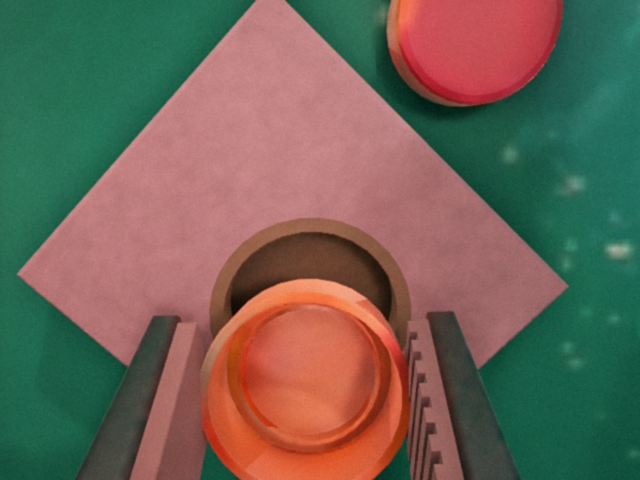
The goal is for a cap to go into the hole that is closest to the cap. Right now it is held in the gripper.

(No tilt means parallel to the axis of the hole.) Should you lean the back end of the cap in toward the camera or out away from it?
away
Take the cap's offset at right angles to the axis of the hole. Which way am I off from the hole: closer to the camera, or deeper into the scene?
Deeper into the scene.
